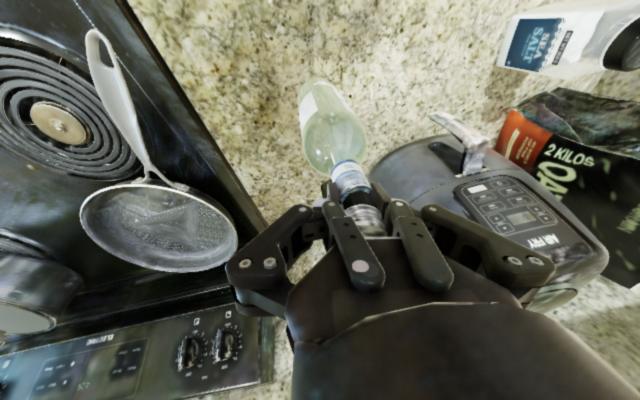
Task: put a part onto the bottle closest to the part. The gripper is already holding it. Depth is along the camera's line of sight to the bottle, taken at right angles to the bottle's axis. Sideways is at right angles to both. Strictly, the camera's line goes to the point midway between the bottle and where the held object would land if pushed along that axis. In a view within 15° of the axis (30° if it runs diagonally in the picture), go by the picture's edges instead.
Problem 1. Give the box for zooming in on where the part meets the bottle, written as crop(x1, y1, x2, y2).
crop(300, 170, 400, 270)
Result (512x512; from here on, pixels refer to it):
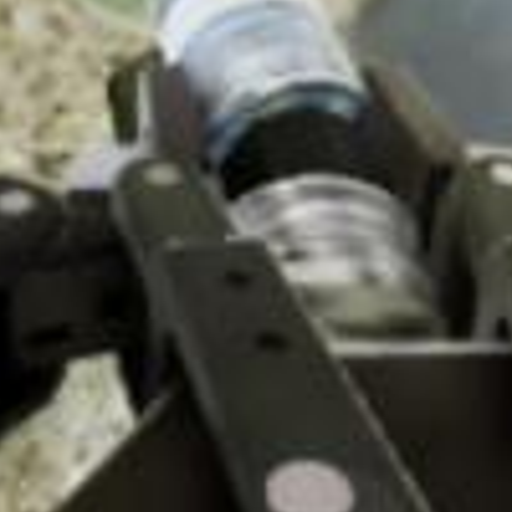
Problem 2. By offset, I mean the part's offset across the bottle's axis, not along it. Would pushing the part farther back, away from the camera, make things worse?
No
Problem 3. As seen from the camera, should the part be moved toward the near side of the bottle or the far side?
far
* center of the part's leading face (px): (305, 252)
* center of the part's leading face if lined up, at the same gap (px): (333, 266)
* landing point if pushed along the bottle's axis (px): (293, 219)
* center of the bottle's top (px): (320, 232)
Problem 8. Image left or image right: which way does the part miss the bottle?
Image left
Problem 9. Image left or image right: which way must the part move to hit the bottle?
Image right
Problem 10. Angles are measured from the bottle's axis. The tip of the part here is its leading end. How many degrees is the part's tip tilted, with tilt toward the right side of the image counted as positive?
6°
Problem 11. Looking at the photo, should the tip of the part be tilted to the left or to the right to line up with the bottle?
To the left.
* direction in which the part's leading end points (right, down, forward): [-0.01, -0.66, 0.75]
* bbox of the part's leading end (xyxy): [198, 173, 414, 321]
